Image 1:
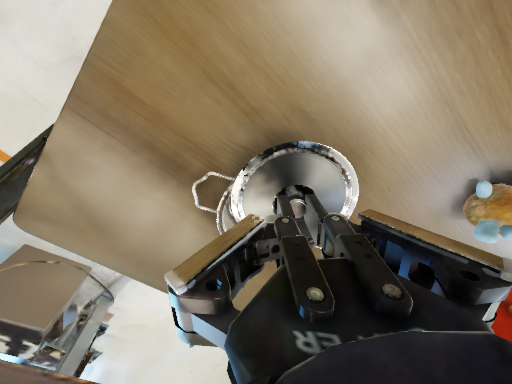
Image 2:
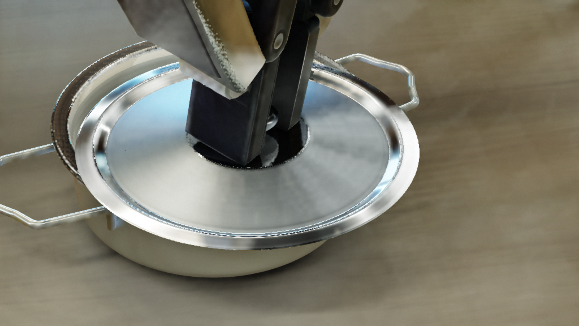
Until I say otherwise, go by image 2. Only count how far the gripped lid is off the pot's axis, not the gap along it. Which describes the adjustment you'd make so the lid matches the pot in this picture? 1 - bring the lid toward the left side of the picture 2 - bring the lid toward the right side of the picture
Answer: 1

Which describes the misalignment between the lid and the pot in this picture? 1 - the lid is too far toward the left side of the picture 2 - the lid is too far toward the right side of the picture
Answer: 2

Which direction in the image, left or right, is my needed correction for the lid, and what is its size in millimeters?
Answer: Left, 9.7 mm

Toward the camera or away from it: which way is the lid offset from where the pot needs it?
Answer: Toward
